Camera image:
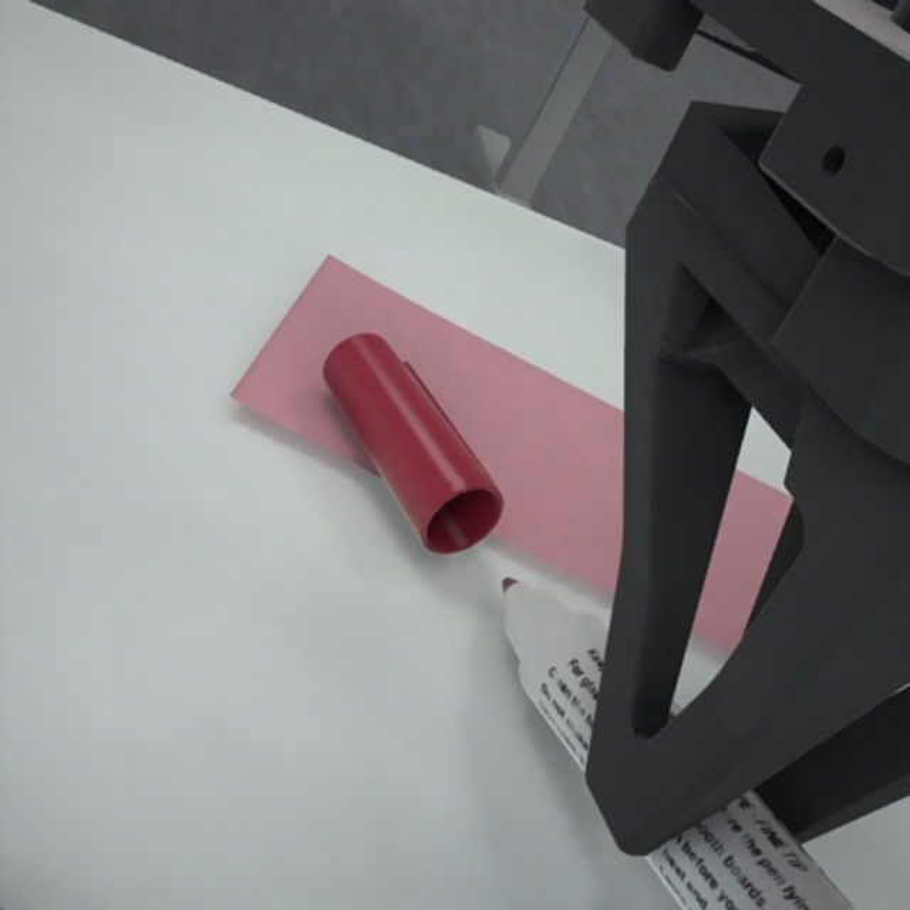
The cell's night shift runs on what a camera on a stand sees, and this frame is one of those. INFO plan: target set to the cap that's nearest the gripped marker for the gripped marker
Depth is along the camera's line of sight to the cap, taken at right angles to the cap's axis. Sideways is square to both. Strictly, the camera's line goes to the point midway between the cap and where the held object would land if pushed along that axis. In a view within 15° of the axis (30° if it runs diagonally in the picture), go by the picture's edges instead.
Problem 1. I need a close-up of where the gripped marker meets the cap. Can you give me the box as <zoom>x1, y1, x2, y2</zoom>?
<zoom>310, 470, 630, 790</zoom>
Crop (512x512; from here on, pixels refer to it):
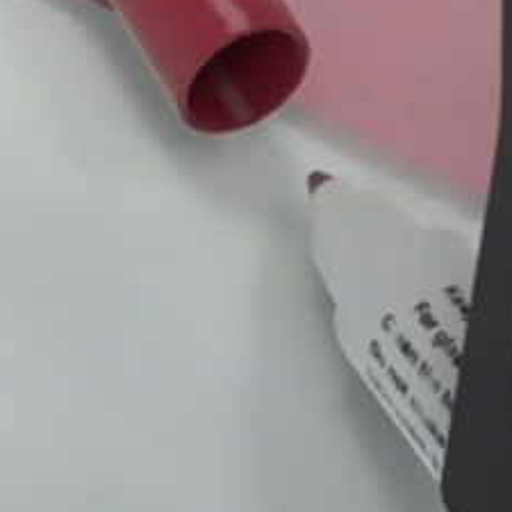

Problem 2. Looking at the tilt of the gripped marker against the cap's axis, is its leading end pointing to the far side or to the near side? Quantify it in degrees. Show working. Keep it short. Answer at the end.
If it were straight, the gripped marker would be seen about 57° from end-on
It's seen about 38° from end-on
Its tail end leans 57 - 38 = 19° to the near side, so its leading end points to the far side
Answer: 19° to the far side

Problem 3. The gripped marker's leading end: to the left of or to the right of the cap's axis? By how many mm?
0.2 mm right

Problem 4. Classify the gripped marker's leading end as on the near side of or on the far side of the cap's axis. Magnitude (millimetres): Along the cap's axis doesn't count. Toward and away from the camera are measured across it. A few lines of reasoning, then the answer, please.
Leading end at (311, 173), cap at (246, 80)
Gap along the axis ≈ 7.7 mm
Pushed straight in, it lands at (277, 124)
Its miss has a component of 53.4 px to the far side
Scale that way ≈ 5.44 px/mm
Offset = 53.4 / 5.44 = 9.8 mm
Answer: 9.8 mm to the far side
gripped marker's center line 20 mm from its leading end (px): (390, 272)
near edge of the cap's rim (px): (223, 48)
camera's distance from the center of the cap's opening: 23.7 cm
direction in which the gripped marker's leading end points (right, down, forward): [-0.36, -0.41, 0.84]
